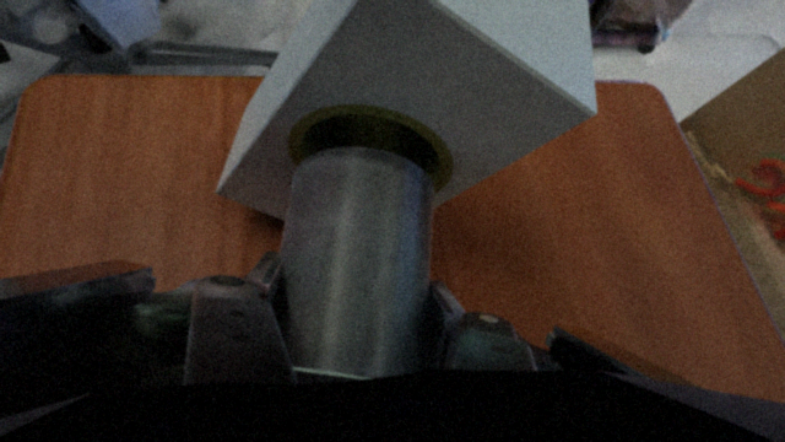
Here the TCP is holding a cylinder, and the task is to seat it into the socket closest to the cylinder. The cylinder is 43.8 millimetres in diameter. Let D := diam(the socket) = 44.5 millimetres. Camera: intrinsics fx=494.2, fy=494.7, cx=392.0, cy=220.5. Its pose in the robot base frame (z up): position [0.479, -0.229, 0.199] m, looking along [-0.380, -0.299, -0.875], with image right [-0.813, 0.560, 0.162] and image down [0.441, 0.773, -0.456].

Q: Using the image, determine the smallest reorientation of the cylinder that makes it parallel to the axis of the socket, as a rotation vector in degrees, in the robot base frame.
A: [0, 0, -3]
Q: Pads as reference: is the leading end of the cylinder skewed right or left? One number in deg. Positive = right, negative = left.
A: -1
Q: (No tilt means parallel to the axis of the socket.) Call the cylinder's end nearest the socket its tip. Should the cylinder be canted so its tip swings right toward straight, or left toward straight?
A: Right
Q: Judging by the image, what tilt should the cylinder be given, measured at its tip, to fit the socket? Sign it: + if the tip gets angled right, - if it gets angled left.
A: 3°
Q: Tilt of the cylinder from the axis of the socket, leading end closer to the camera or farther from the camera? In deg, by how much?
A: 0°
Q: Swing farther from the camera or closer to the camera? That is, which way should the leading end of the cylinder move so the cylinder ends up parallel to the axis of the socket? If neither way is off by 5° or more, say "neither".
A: neither
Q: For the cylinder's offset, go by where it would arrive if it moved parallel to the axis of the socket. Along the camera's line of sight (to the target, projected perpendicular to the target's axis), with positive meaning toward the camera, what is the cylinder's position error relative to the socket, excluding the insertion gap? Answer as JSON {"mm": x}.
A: {"mm": -2.5}
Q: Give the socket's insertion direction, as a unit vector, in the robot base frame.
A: [-0.67, -0.74, 0.00]
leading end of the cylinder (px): x=364, y=188
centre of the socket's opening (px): x=370, y=161
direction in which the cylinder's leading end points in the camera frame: [0.08, -0.88, 0.47]
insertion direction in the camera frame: [0.14, -0.87, 0.48]
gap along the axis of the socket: 8.6 mm
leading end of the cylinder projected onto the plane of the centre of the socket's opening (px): x=368, y=166
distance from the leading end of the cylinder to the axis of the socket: 2.5 mm
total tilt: 4°
